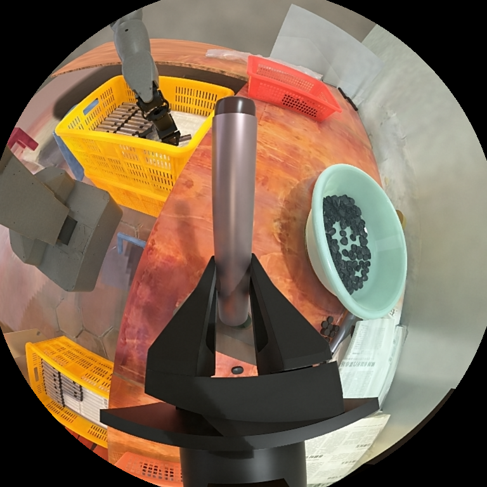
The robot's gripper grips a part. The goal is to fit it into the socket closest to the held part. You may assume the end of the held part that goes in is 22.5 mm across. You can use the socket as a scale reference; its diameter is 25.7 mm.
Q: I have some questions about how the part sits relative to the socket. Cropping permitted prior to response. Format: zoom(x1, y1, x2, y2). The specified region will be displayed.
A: zoom(160, 240, 330, 410)
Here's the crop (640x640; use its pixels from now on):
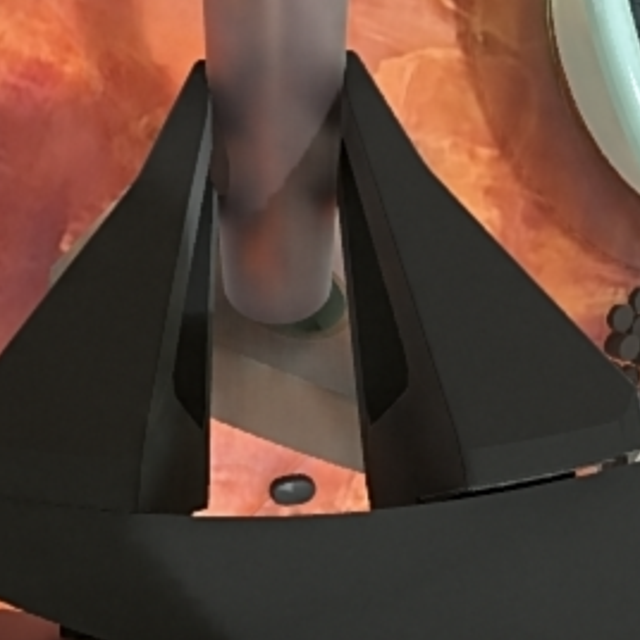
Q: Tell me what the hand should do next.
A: Tilt the part's tail end 15° right and 13° to the far side, pivoting on its leading end. Move the part 3.4 mm right and 6.7 mm to the far side. Then push it straight in.
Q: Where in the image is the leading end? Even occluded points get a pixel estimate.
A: [277, 282]
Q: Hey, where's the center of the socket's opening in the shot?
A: [291, 290]
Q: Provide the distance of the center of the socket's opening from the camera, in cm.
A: 15.4 cm
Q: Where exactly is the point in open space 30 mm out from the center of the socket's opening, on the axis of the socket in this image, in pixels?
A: [337, 186]
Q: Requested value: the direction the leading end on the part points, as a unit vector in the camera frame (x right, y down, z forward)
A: [-0.03, 0.89, 0.45]
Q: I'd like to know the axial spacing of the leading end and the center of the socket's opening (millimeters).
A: 6.1 mm
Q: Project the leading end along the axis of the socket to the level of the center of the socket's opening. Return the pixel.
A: [269, 302]
